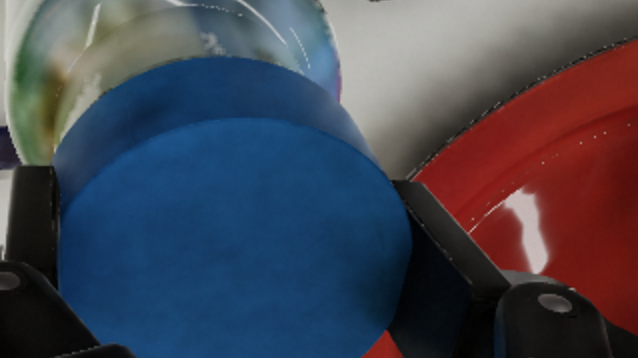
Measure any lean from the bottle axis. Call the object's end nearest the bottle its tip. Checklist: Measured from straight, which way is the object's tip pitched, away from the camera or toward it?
The tip is pitched 3° away from the camera.
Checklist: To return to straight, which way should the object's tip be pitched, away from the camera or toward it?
The tip should be pitched 3° toward the camera.
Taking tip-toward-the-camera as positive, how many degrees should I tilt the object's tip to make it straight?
3 degrees
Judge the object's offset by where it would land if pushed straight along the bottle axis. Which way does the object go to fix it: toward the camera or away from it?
Toward the camera, 1.4 mm.
